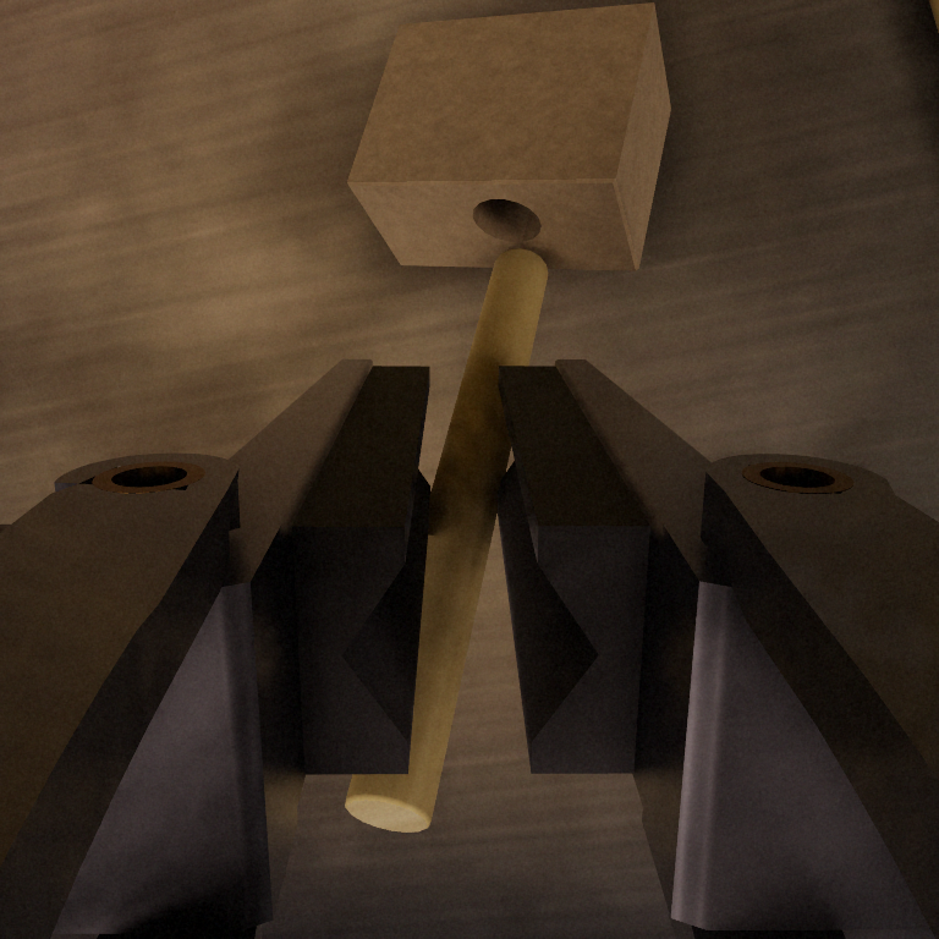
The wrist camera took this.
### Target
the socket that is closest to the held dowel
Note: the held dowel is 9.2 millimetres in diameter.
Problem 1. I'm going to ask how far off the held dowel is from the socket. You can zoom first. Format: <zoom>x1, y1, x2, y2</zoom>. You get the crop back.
<zoom>300, 160, 620, 480</zoom>
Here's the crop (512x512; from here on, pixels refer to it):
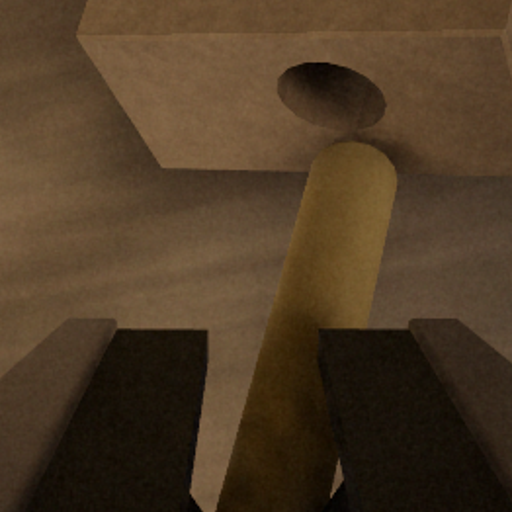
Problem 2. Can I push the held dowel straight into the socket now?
No. Swing the held dowel's tail end 21° away from the camera, pivoting on its leading end. Shift the held dowel 4 mm left and 9 mm toward the camera. Then push it straight in.
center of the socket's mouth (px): [331, 97]
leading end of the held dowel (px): [354, 175]
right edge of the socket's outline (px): [385, 111]
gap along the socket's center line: 3 mm
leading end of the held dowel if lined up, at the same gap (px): [325, 118]
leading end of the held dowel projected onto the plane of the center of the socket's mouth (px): [359, 154]
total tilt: 21°
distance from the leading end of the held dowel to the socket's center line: 10 mm
